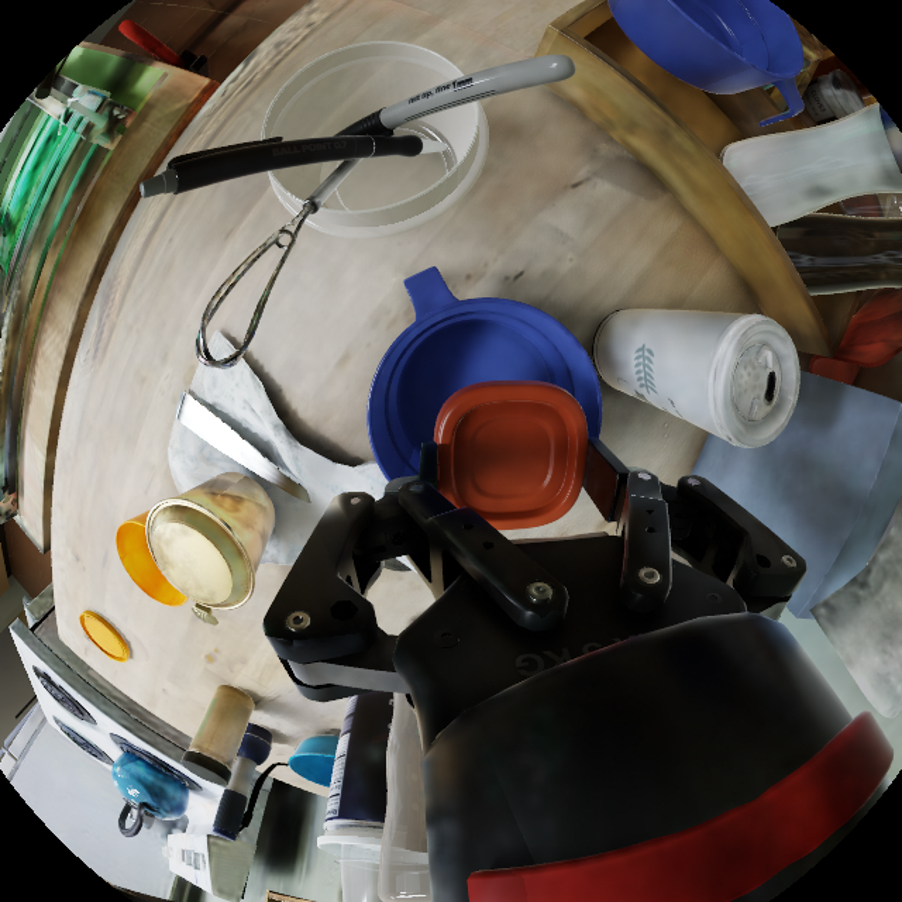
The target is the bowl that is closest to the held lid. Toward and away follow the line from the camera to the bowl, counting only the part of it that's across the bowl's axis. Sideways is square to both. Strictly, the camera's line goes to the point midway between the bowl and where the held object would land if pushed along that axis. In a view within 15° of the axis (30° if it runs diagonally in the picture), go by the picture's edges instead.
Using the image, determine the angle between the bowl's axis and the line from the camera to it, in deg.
17.1°
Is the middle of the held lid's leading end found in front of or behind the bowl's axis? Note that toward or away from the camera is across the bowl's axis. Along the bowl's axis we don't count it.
Behind
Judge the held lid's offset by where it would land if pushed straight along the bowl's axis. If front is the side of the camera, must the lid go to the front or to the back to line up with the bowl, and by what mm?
To the front, 17.9 mm.
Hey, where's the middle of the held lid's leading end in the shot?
(510, 456)
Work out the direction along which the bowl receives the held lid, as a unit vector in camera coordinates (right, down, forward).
[-0.03, -0.34, 0.94]
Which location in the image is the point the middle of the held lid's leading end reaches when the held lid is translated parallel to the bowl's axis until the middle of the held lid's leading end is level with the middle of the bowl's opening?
(509, 454)
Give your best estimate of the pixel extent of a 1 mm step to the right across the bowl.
2.3
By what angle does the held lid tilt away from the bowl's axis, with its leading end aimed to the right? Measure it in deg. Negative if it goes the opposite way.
-0.6
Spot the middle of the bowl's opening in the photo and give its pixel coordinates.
(489, 422)
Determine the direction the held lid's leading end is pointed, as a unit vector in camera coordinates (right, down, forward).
[-0.04, -0.33, 0.94]
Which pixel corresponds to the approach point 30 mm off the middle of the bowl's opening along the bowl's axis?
(500, 444)
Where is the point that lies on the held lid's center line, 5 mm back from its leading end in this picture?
(513, 460)
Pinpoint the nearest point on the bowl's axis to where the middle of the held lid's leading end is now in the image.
(489, 423)
